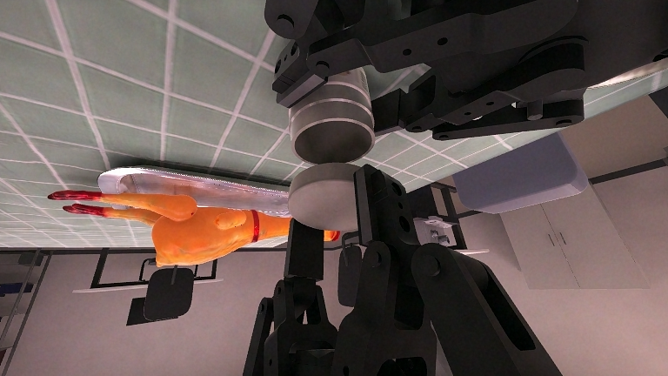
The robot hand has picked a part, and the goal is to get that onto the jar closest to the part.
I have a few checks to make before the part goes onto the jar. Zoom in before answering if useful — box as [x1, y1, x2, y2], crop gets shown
[280, 100, 440, 260]
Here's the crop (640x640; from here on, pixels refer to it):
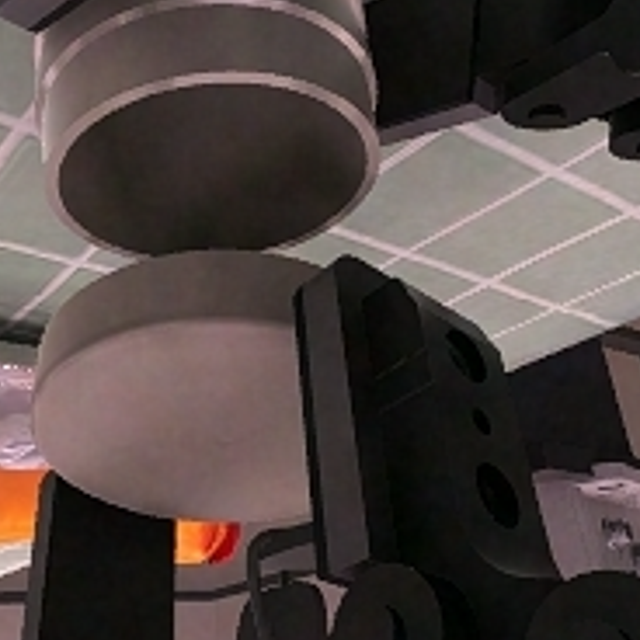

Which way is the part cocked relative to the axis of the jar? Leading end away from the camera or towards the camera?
away

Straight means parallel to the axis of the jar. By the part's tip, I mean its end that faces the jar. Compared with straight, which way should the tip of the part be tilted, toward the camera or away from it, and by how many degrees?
Toward the camera, 15°

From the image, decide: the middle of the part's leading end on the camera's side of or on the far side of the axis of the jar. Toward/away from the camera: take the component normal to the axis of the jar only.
far side

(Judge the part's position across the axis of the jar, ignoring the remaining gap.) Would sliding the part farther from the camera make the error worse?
Yes

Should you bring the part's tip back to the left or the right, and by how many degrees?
The left, 5°

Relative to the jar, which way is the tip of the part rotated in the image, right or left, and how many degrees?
Right, 5 degrees
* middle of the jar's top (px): (213,185)
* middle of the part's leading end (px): (223,373)
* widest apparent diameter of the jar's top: 338 px
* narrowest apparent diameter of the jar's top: 188 px
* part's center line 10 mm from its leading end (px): (223,432)

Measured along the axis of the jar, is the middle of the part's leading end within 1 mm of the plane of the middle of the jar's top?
no
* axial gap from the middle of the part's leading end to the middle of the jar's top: 21 mm
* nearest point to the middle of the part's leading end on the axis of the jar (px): (228,328)
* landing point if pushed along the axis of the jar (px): (210,244)
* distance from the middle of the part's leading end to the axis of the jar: 16 mm
